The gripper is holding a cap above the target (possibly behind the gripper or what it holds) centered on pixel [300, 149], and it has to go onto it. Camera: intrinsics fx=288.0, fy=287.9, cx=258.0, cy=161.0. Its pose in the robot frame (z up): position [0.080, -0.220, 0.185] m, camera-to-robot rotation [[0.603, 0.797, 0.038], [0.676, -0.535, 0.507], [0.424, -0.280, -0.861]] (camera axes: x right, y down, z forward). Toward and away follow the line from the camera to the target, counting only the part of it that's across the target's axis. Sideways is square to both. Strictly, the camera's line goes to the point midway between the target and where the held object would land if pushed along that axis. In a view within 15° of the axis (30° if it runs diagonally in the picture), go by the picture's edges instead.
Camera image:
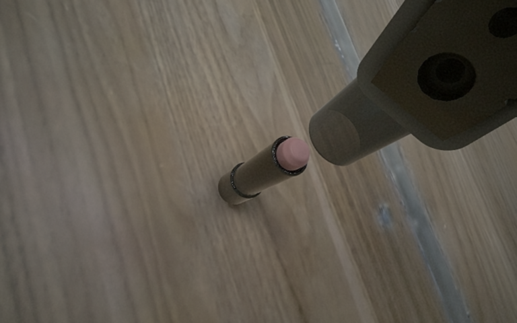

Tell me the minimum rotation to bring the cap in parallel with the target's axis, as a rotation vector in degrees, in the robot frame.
[0, 4, 0]
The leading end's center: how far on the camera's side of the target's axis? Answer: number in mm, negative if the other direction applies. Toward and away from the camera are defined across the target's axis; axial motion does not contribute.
1.7
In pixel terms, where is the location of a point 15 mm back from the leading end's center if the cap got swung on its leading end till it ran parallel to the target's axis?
(374, 115)
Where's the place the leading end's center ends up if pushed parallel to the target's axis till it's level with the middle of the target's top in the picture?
(299, 155)
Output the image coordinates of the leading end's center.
(335, 136)
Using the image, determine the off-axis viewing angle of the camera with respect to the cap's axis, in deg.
45.2°
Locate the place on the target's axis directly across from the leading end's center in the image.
(336, 129)
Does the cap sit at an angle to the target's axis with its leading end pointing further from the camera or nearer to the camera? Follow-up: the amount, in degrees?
Further, 0.8°
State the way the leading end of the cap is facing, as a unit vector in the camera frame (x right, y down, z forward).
[-0.38, 0.34, 0.86]
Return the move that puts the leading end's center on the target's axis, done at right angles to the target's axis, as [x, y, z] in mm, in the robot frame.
[-1.5, 2.0, 0.0]
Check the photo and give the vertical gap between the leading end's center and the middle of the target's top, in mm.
19.4 mm
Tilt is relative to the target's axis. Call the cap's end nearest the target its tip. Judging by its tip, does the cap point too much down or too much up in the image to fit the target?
down
